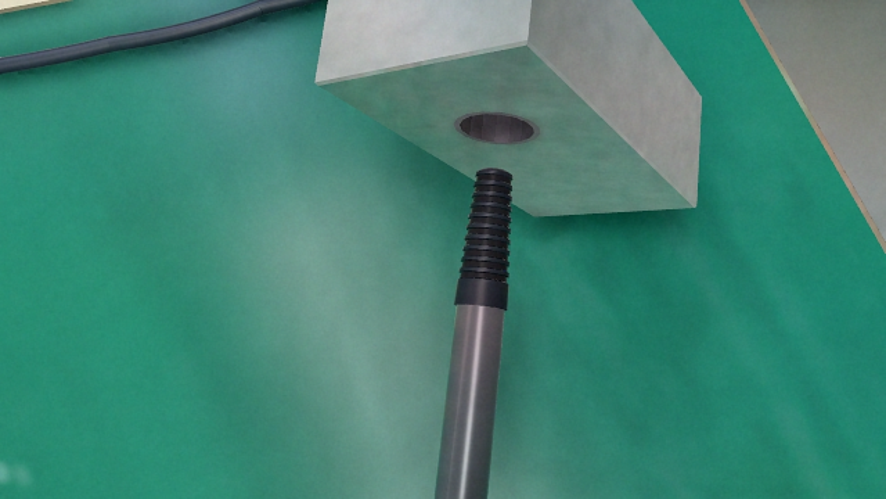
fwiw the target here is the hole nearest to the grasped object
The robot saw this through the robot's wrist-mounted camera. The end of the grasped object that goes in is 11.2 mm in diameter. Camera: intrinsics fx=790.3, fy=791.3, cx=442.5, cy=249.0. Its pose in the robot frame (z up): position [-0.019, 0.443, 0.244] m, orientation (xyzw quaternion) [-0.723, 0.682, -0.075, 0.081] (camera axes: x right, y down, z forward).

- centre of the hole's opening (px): (496, 129)
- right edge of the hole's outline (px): (534, 132)
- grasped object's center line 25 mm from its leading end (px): (483, 280)
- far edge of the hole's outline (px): (495, 142)
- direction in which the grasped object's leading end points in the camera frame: [0.11, -0.98, 0.14]
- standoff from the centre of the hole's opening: 11 mm
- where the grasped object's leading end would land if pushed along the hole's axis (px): (499, 126)
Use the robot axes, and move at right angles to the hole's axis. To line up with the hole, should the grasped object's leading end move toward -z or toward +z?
-z
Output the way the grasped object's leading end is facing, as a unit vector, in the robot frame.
[1.00, -0.05, 0.08]
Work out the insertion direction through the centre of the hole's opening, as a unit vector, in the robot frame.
[1.00, -0.06, 0.00]
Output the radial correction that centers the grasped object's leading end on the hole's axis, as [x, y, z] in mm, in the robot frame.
[0.0, 0.5, -2.0]
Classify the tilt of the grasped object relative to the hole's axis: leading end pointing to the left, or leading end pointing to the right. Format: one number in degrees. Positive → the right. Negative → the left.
0
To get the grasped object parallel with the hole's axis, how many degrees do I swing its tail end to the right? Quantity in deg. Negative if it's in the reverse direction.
0
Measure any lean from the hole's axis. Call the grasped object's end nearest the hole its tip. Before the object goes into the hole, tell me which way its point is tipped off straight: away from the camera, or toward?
Toward
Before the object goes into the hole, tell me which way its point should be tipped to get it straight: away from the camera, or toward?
Away
